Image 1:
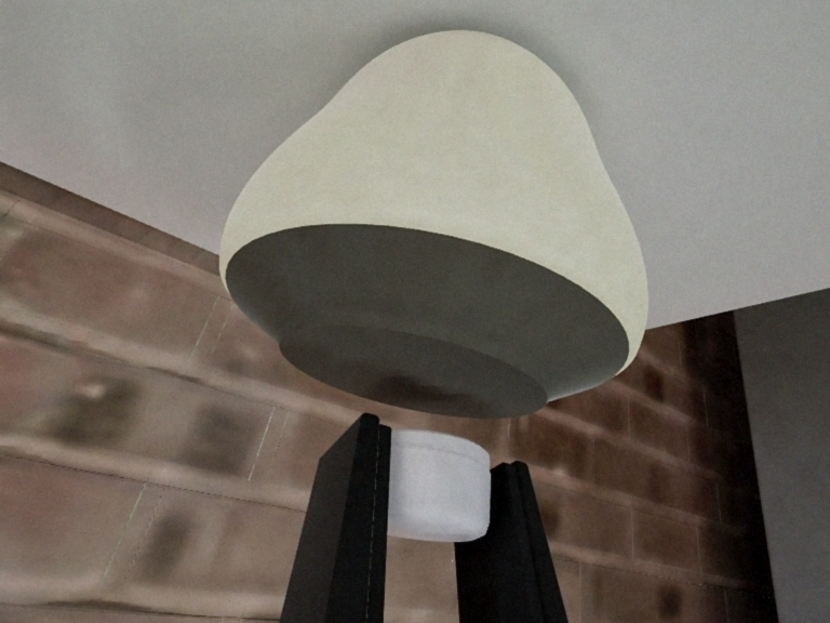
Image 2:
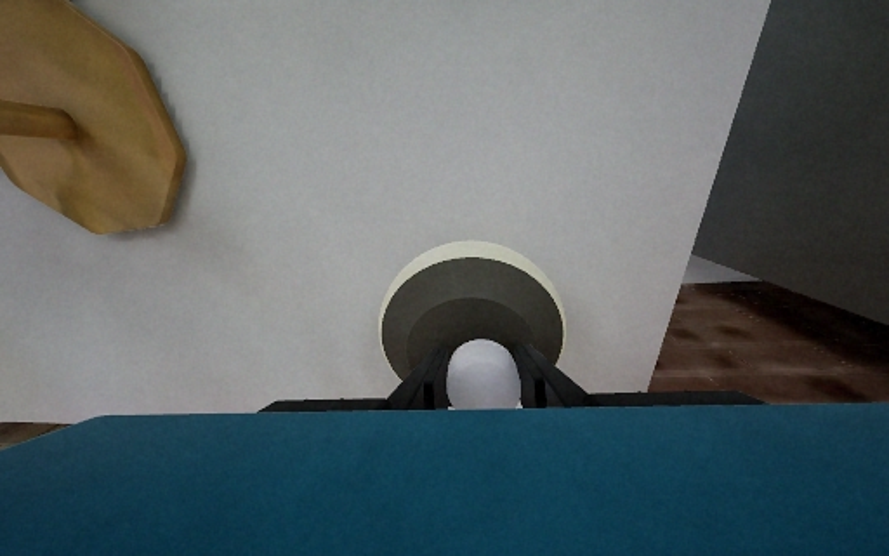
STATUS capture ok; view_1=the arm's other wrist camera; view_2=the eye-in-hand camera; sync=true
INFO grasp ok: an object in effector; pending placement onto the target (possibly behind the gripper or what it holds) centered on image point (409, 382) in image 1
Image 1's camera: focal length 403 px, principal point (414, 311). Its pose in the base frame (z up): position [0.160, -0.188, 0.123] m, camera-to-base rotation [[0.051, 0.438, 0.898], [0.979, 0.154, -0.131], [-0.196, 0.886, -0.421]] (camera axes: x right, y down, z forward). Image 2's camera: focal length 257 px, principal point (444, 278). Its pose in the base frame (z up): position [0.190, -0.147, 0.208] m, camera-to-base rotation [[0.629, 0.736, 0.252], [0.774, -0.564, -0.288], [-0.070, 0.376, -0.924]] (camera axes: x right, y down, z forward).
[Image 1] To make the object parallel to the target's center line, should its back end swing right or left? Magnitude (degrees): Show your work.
Leading end at (424, 451)
10 mm back along its center line: (421, 494)
If it were straight, that would be at (416, 495)
The difference has a component of 3.8 px right
At about 4.31 px/mm, that's 3.8 / 4.31 = 0.9 mm
Its back end leans asin(0.9 / 10) = 5° that way, so its leading end points left
Answer: left, 5°
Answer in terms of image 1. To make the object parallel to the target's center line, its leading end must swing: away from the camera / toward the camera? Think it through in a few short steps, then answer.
If it were straight, the object would be seen about 84° from end-on
It's seen about 73° from end-on
Its back end leans 84 - 73 = 11° toward the camera, so its leading end points away from the camera
Answer: toward
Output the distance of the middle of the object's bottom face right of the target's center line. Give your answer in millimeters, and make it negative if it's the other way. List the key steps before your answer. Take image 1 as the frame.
Leading end at (424, 451), target at (409, 382)
Gap along the axis ≈ 16.5 mm
Pushed straight on, it lands at (436, 386)
Its miss has a component of 26.7 px right
Scale that way ≈ 3.78 px/mm
Offset = 26.7 / 3.78 = 7.1 mm
Answer: 7.1
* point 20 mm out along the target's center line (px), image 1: (393, 460)
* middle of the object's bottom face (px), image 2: (481, 370)
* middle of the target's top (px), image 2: (470, 355)
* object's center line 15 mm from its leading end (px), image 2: (483, 389)
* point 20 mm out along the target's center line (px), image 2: (471, 384)
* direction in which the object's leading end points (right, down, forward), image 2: [0.10, -0.18, 0.98]
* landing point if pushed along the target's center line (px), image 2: (479, 348)
